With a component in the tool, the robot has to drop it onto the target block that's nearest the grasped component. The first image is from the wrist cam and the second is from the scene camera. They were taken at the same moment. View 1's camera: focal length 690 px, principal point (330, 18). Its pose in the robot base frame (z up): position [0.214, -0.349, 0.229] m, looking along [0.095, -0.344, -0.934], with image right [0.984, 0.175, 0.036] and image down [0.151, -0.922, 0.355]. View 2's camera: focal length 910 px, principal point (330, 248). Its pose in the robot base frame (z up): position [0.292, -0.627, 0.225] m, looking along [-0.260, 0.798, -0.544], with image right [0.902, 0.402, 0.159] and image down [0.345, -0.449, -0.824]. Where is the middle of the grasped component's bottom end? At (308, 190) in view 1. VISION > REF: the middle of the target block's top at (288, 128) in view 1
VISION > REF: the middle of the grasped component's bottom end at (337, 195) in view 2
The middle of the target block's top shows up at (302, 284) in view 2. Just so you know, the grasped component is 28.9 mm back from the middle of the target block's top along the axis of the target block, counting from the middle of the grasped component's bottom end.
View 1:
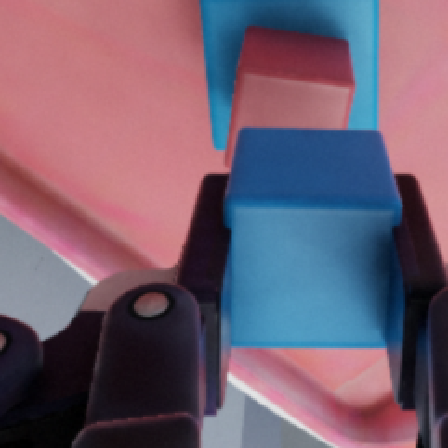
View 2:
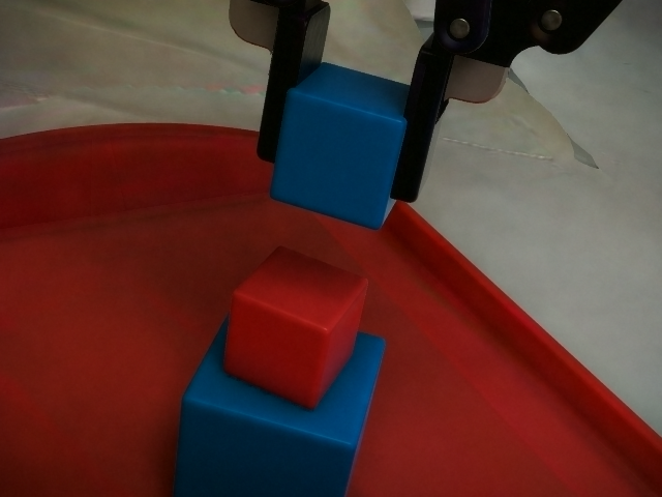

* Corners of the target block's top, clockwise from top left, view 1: (237, 67), (357, 84), (336, 185), (222, 170)
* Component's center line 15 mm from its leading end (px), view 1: (309, 231)
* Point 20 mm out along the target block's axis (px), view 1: (286, 174)
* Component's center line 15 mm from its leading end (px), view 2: (349, 142)
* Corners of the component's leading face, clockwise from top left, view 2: (301, 161), (403, 191), (379, 233), (266, 200)
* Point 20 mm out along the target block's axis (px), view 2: (313, 222)
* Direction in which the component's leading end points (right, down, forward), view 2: [-0.19, 0.87, 0.46]
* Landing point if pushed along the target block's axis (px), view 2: (320, 285)
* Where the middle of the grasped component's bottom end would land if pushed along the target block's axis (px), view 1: (307, 121)
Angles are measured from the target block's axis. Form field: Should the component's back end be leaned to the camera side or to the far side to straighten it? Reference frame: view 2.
The back end should be leaned 5.3° to the camera side.
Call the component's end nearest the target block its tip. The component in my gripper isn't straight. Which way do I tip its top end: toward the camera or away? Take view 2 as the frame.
Toward the camera.
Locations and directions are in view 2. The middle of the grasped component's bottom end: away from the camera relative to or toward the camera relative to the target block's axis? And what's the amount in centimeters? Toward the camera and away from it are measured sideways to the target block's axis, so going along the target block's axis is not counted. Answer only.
0.1 cm away
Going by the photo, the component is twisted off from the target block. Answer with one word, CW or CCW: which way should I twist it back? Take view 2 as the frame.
CW
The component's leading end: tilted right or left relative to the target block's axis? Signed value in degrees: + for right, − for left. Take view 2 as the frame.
-1.3
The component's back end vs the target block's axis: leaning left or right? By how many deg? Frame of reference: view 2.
1.3 degrees right
